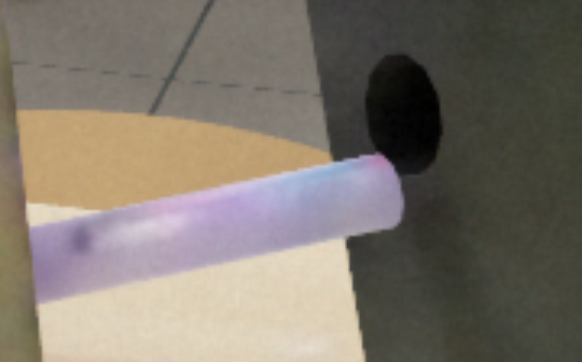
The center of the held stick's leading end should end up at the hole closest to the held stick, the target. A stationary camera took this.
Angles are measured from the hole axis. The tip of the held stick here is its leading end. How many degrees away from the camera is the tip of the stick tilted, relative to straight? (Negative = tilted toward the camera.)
-10°
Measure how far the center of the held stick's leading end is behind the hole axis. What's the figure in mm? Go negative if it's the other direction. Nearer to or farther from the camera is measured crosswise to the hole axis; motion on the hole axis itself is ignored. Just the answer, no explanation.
0
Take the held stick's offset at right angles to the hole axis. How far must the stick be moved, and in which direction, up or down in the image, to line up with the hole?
5 mm up
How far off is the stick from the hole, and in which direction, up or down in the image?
5 mm down
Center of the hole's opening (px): x=402, y=115
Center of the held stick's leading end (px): x=386, y=190
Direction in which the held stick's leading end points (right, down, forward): [0.92, -0.20, 0.34]
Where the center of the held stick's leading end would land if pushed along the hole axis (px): x=417, y=183
